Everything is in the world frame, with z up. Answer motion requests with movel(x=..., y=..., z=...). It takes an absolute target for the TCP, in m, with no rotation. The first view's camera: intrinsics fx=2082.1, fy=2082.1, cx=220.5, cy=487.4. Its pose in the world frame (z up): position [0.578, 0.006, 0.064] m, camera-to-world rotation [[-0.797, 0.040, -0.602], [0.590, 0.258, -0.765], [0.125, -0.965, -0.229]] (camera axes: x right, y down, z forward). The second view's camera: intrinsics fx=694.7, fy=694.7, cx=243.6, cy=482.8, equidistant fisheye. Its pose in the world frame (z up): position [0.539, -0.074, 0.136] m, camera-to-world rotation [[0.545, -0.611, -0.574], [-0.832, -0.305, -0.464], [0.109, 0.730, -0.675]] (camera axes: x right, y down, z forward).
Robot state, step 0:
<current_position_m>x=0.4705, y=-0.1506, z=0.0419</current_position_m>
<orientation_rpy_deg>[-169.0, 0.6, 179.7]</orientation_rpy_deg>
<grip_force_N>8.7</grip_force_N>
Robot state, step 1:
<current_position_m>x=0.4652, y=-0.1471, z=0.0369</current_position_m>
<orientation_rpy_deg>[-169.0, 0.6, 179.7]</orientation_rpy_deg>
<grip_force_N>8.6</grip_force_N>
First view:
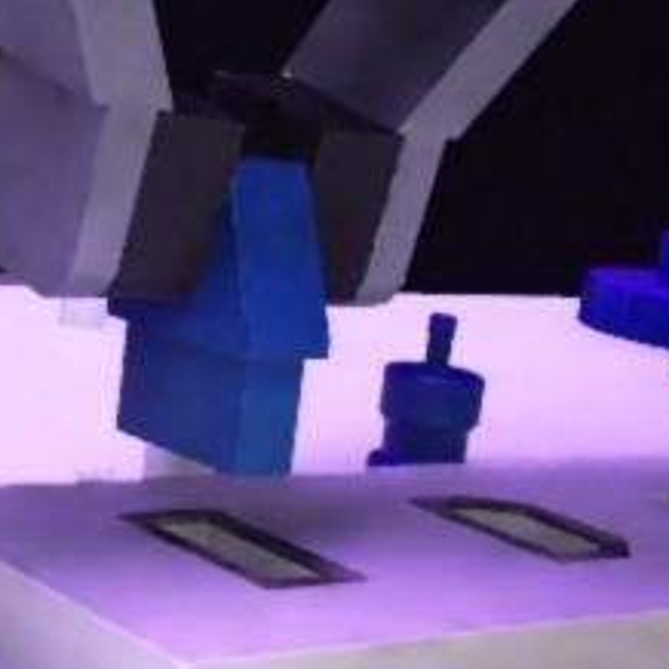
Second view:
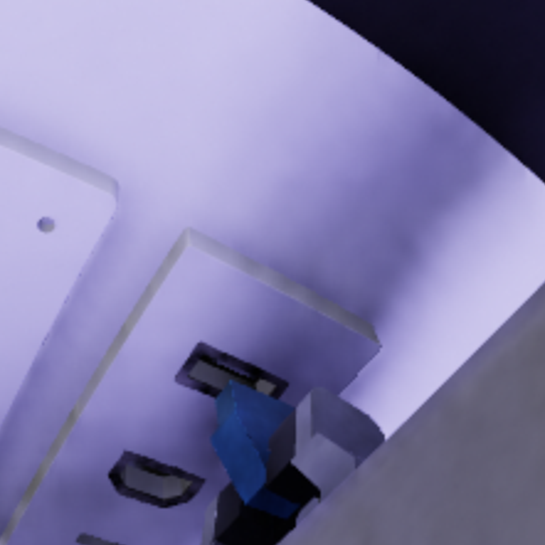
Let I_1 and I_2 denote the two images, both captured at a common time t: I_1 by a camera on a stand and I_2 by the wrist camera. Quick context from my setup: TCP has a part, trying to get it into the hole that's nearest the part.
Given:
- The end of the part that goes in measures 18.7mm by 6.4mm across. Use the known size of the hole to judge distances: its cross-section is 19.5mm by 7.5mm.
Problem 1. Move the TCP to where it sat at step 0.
movel(x=0.4705, y=-0.1506, z=0.0419)
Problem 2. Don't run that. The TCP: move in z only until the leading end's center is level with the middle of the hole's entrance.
movel(x=0.4652, y=-0.1471, z=0.0291)
